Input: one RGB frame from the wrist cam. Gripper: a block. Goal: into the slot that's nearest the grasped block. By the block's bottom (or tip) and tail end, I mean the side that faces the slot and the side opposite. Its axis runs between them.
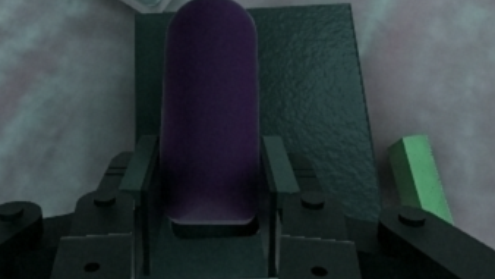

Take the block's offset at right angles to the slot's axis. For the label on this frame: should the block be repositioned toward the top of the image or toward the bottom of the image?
Bottom
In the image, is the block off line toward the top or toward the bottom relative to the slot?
Toward the top
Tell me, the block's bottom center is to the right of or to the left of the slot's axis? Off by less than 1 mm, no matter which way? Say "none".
none
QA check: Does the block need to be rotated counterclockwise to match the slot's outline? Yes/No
Yes
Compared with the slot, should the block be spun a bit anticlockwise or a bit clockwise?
anticlockwise
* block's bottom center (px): (211, 123)
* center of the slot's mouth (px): (211, 136)
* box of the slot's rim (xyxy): [165, 44, 264, 239]
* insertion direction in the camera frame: [0.04, 0.34, 0.94]
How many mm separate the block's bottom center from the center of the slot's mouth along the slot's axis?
Can't tell exactly from nearly end-on: probably 0 to 19 mm. A side view would settle it.
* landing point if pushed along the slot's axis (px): (211, 131)
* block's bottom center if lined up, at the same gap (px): (211, 128)
